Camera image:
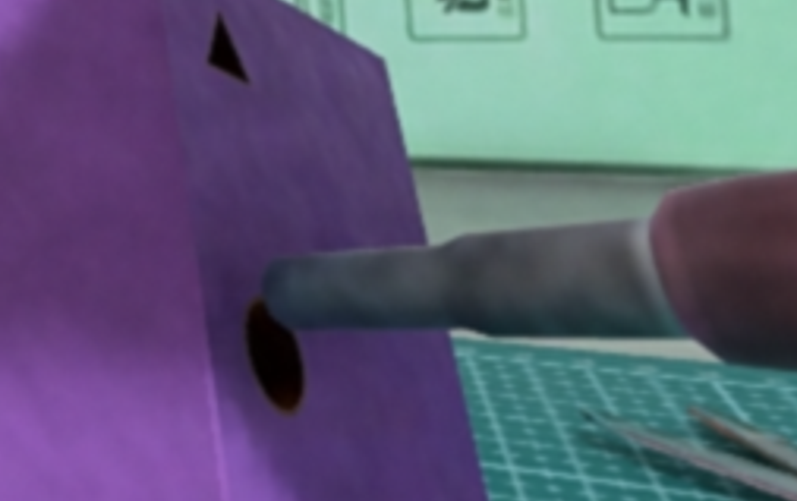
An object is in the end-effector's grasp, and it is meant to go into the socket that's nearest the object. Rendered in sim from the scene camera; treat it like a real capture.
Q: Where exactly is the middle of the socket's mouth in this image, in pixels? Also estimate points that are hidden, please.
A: (275, 354)
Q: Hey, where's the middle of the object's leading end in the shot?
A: (275, 293)
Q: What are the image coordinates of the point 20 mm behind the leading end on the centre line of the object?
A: (522, 283)
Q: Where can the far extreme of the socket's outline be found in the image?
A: (299, 351)
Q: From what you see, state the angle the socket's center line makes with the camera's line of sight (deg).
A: 63
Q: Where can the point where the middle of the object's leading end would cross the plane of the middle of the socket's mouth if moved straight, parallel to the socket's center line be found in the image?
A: (239, 297)
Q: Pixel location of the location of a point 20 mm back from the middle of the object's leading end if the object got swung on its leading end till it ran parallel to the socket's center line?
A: (517, 271)
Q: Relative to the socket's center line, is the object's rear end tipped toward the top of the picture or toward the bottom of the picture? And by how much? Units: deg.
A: 3 degrees down
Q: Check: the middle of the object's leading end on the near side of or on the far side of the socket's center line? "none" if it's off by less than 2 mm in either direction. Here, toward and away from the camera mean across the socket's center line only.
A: near side
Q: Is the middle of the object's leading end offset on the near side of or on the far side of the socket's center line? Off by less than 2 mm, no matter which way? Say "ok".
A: near side
